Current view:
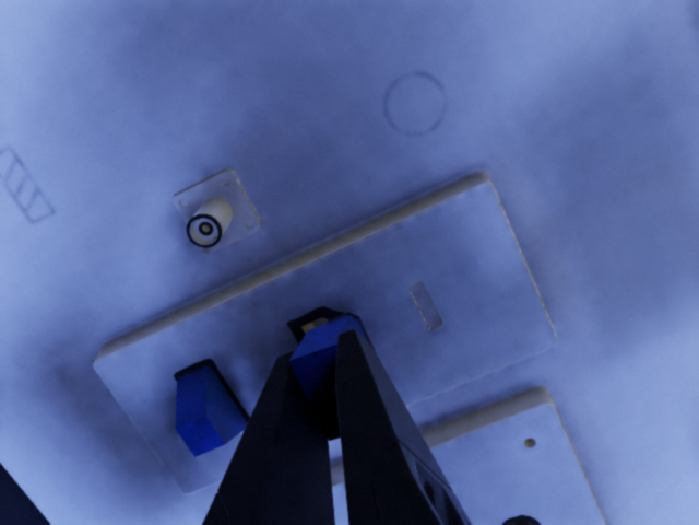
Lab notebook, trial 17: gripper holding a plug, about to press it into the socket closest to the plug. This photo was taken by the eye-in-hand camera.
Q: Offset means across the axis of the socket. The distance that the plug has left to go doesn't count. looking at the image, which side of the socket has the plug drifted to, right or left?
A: right
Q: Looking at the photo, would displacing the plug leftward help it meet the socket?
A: Yes
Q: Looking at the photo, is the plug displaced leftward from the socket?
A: No
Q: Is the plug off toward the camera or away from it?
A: toward
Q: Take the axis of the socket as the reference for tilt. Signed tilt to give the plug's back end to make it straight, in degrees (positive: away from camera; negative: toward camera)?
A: +3°
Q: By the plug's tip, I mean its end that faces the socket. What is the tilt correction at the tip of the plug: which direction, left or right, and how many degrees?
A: Left, 11°
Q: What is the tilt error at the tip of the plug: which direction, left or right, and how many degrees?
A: Right, 11°
